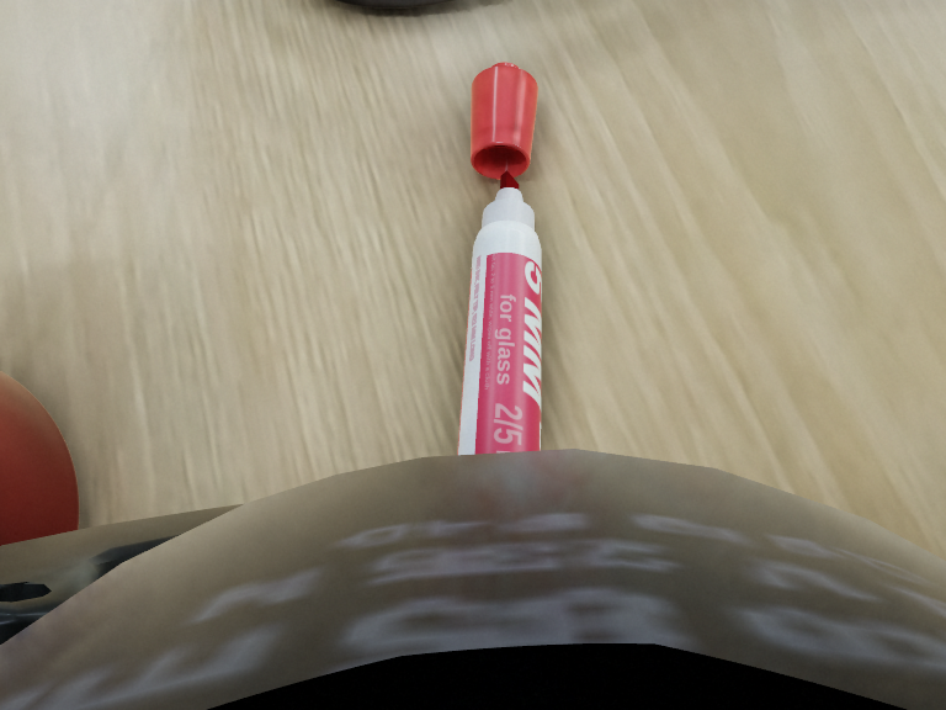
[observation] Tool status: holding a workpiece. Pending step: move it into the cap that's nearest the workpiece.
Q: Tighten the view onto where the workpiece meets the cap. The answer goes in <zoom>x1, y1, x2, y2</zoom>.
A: <zoom>430, 120, 620, 310</zoom>
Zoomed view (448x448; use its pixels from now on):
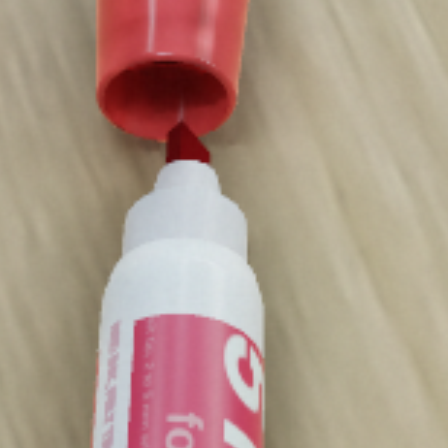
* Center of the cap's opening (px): (165, 100)
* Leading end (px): (183, 131)
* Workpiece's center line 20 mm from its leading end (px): (177, 277)
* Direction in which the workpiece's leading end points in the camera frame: [0.05, -0.86, 0.51]
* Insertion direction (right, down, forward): [0.06, -0.91, 0.42]
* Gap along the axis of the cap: 1.8 mm
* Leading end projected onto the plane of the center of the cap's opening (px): (184, 117)
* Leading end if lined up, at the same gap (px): (164, 113)

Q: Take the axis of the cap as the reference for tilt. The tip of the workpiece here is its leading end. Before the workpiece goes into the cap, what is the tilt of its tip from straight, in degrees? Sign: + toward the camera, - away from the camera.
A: -6°

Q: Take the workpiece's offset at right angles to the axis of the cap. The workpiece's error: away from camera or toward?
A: Away from the camera.

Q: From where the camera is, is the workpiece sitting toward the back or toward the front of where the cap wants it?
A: back

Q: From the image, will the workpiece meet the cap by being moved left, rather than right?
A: Yes
